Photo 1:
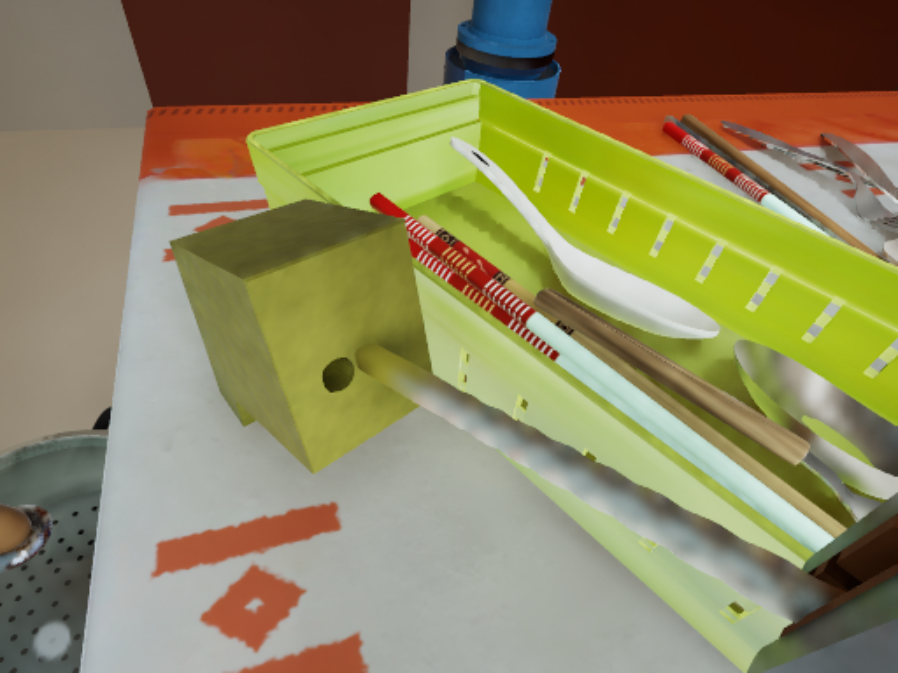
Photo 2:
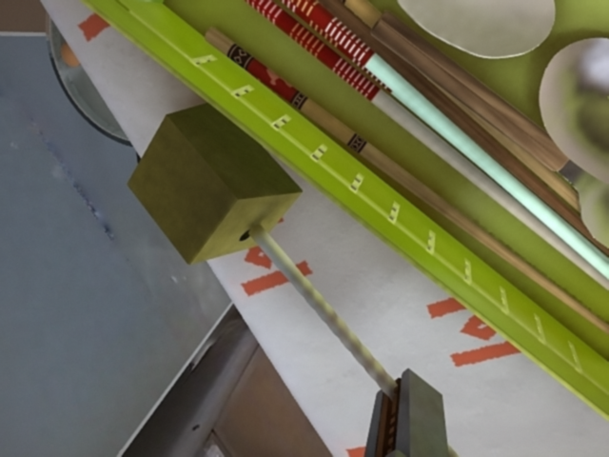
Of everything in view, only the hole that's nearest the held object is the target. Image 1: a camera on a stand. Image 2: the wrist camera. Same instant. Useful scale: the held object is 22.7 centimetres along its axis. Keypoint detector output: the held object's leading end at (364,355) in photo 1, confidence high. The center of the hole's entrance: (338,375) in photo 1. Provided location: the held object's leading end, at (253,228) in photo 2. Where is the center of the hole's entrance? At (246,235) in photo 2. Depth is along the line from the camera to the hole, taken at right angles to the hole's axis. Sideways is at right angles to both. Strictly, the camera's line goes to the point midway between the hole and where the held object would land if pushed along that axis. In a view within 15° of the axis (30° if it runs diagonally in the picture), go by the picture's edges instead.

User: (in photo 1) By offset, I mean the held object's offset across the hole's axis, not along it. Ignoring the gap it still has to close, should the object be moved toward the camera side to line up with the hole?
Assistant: Yes
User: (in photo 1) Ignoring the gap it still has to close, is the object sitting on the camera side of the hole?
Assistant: No
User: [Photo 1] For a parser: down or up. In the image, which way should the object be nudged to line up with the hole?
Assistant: down
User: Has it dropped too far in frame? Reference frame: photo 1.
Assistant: No
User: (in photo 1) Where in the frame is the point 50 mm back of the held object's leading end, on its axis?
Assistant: (564,467)
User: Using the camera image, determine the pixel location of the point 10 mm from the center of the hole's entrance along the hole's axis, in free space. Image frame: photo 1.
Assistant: (365,392)
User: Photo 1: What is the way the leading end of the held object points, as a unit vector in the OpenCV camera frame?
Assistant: [-0.67, -0.29, 0.69]
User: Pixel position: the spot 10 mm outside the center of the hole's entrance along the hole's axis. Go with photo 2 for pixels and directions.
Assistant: (261,253)
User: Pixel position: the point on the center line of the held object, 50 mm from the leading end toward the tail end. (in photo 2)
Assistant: (336,325)
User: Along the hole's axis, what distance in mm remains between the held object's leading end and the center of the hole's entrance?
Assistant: 1.4 mm
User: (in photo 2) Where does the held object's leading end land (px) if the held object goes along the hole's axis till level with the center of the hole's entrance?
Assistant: (251,225)
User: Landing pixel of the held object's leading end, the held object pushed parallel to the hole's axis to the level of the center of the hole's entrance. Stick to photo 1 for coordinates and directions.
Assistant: (360,353)
